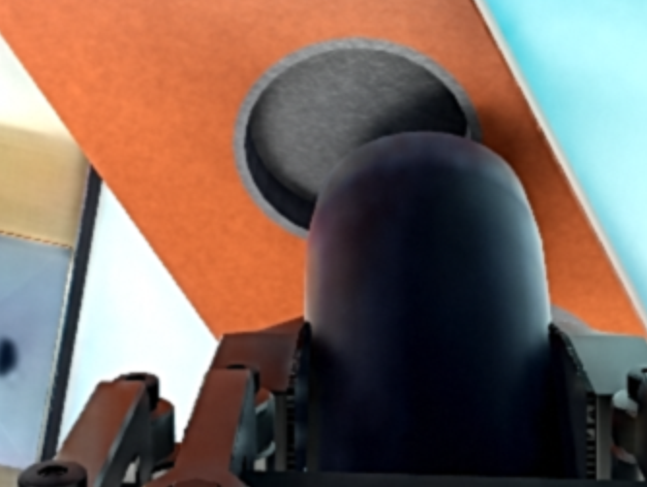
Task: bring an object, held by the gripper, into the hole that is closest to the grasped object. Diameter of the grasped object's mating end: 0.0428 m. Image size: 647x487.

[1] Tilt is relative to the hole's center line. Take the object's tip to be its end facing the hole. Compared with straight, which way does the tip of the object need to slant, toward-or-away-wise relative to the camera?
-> Away from the camera
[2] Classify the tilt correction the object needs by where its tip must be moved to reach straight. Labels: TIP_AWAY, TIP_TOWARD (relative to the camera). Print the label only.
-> TIP_AWAY
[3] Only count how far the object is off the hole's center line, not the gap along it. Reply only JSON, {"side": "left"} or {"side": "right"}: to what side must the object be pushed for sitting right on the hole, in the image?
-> {"side": "left"}
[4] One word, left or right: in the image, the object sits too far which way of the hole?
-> right
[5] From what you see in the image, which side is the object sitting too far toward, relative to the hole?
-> The right
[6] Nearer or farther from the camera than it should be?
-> farther
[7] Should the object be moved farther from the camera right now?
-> No
